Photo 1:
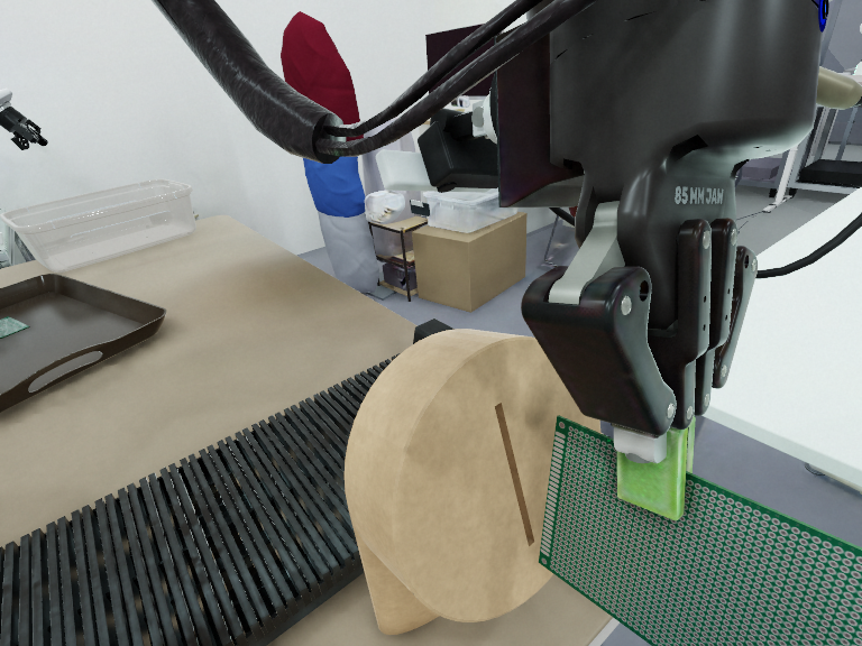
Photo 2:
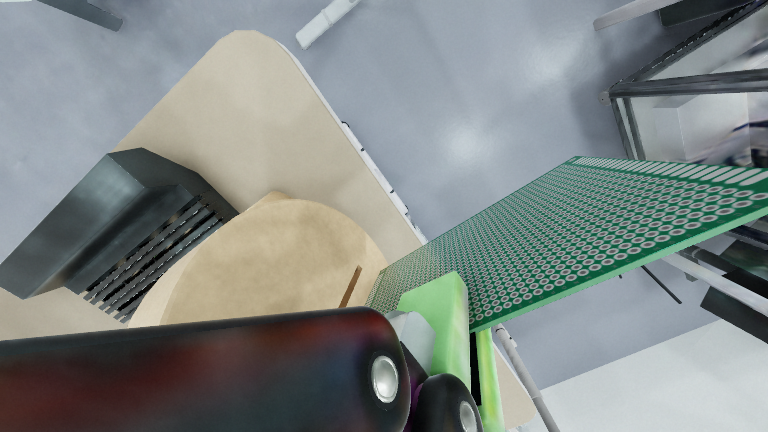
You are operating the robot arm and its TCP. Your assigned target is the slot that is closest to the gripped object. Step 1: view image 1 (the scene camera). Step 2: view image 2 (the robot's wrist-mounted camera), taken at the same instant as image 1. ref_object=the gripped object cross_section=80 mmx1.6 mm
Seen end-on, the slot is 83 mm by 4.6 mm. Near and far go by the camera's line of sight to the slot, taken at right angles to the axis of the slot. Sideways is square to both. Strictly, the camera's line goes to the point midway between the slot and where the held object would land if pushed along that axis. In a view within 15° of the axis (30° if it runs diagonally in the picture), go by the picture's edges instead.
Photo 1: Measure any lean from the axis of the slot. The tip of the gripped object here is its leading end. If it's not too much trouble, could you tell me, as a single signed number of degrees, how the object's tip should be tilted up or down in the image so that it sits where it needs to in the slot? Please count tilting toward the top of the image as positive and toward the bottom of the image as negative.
-5°
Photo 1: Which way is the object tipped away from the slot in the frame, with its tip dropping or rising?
rising
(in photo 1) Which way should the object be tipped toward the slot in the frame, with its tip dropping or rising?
dropping
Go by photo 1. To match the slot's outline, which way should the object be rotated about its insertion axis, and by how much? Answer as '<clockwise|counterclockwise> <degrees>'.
counterclockwise 13
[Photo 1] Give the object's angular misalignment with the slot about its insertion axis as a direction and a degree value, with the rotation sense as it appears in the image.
clockwise 13 deg
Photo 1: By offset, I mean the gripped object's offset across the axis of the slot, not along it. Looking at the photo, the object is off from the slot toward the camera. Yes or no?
No
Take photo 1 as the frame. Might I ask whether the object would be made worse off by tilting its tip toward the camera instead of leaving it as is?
Yes
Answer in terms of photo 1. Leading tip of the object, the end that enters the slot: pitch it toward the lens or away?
Away
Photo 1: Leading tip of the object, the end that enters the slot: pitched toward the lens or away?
Toward the lens
